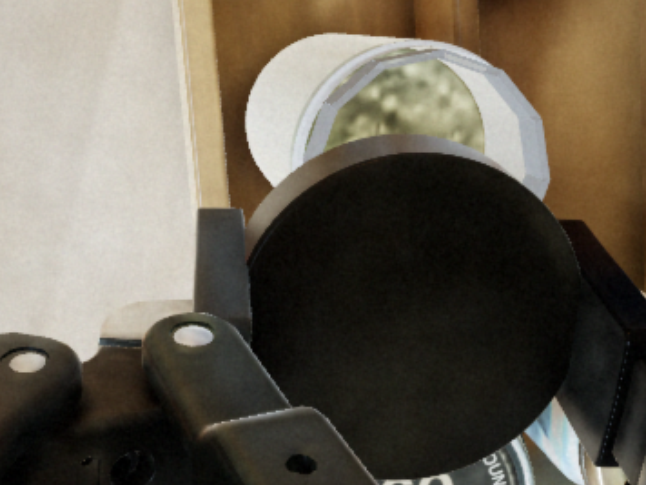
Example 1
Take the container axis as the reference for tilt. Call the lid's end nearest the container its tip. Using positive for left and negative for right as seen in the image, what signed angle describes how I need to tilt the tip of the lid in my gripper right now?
1.9°

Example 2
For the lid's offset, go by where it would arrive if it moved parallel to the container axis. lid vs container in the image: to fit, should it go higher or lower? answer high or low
high

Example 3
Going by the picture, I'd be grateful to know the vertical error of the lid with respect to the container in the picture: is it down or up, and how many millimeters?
Down, 14 mm

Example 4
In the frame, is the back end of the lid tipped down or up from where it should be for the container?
down

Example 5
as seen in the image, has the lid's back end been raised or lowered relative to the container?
it's been lowered.

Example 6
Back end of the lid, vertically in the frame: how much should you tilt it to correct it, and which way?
6.4°, up

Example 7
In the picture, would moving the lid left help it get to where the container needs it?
No
